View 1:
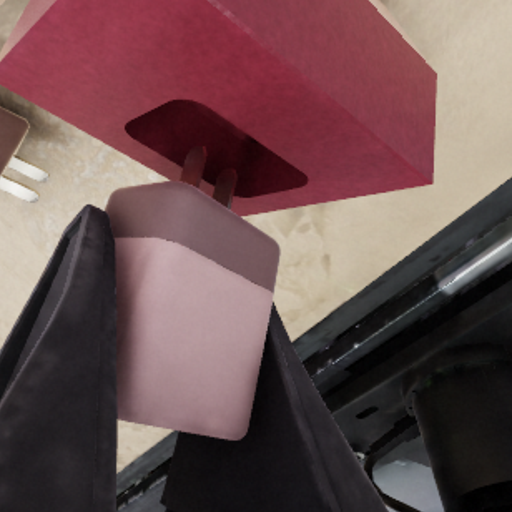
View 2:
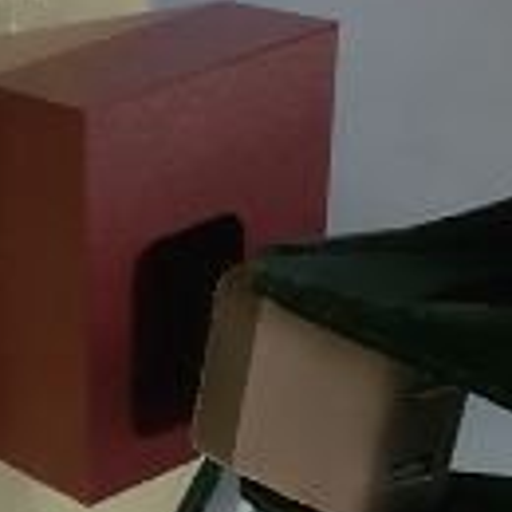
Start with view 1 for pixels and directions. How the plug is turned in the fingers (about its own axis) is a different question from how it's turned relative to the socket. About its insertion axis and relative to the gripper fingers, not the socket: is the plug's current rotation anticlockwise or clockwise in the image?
clockwise
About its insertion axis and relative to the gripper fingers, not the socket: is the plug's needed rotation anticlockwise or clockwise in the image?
anticlockwise
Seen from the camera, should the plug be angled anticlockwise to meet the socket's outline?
Yes
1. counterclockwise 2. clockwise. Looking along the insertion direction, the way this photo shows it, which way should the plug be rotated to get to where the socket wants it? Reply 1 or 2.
1
